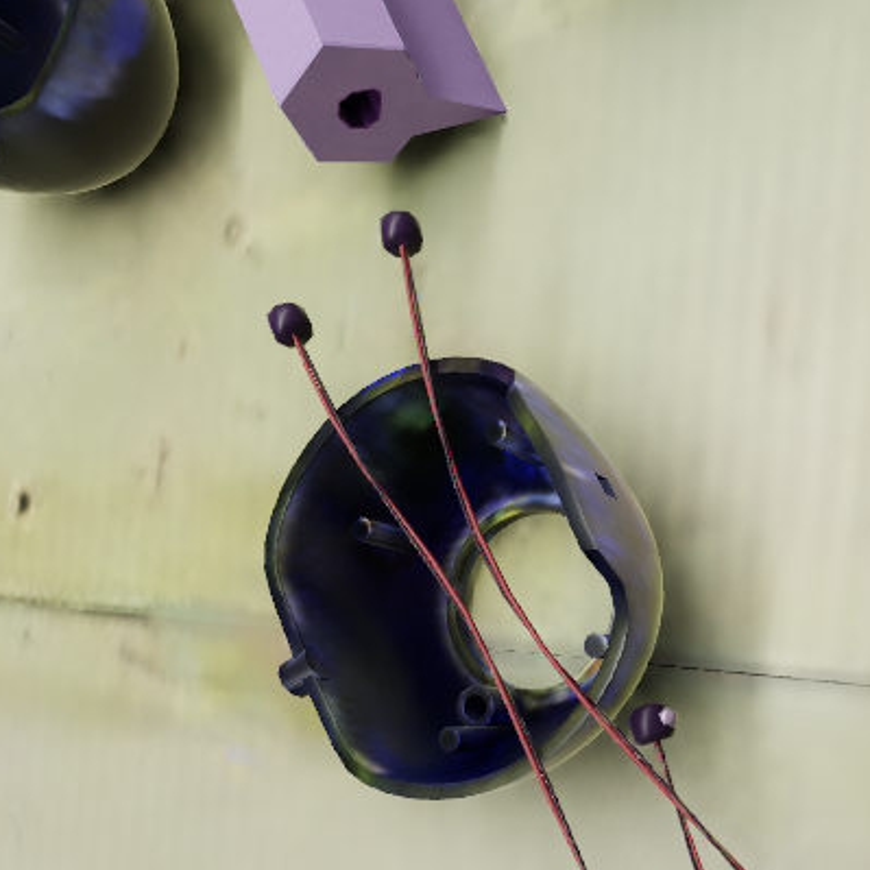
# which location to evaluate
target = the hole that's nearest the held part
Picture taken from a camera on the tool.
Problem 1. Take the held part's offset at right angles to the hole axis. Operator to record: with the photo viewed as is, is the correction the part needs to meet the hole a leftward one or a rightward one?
Leftward

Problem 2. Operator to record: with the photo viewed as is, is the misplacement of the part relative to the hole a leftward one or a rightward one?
Rightward

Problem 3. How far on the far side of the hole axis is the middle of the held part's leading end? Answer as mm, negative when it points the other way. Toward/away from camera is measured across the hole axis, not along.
-4

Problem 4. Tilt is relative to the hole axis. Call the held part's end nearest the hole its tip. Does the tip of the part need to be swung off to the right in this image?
No.

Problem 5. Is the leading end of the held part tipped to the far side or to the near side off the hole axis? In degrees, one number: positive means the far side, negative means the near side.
0
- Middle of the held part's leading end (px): [647, 706]
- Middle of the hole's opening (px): [359, 108]
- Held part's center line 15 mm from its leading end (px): [680, 804]
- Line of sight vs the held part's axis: 79°
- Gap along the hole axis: 121 mm
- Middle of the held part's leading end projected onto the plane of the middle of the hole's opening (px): [364, 82]
